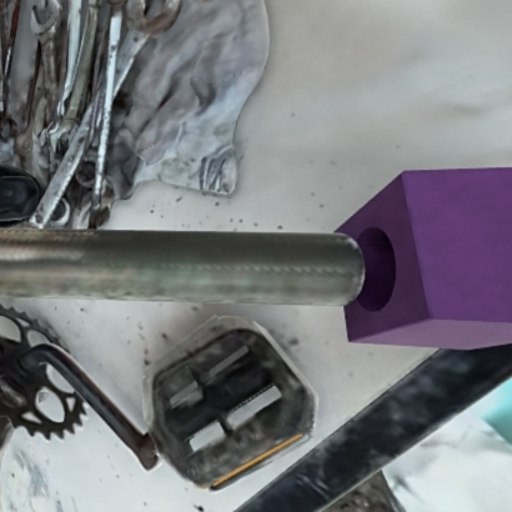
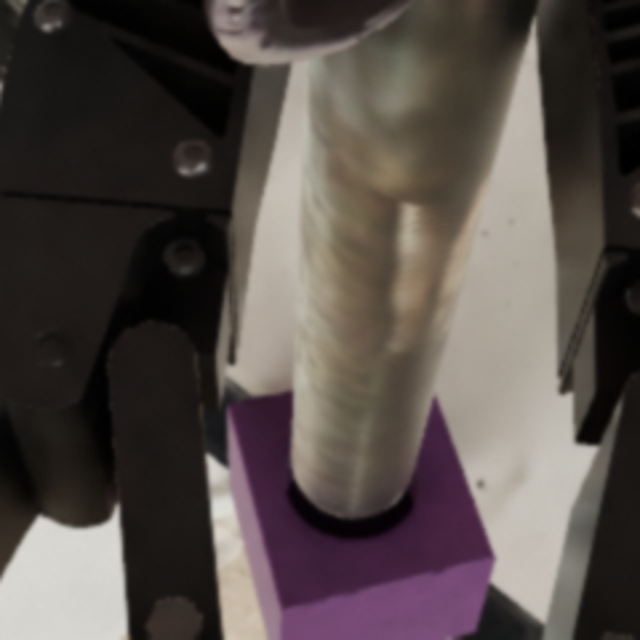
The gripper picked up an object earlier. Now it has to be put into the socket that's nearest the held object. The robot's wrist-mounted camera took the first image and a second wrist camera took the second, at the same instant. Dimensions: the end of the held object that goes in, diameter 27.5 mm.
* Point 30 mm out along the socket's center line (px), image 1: (280, 267)
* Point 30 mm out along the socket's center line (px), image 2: (359, 407)
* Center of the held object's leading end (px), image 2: (353, 458)
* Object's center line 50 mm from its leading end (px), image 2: (364, 377)
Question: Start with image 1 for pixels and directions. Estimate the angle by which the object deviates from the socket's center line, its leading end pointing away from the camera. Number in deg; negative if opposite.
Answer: 11
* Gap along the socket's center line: 11.1 mm
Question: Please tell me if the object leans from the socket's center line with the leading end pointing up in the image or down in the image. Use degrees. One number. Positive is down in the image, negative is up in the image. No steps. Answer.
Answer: 0
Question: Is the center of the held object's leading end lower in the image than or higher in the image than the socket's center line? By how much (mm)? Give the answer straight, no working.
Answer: Lower, 0.4 mm
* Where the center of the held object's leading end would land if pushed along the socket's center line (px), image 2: (350, 483)
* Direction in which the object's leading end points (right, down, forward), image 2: [-0.07, 0.49, 0.87]
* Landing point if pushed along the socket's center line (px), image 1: (373, 270)
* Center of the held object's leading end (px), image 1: (338, 269)
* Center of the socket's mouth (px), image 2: (352, 476)
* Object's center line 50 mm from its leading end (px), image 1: (202, 266)
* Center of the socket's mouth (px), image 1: (370, 269)
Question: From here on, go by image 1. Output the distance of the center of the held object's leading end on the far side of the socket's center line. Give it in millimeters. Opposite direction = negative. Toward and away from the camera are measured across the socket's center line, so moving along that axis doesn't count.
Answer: -1.8
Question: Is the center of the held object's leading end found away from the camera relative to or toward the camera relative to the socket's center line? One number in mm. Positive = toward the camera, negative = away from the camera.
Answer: 1.8
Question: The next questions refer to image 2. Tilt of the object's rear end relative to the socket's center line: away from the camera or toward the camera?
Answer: Toward
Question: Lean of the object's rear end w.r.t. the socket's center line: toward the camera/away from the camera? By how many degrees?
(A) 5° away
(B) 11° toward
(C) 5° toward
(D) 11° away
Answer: B
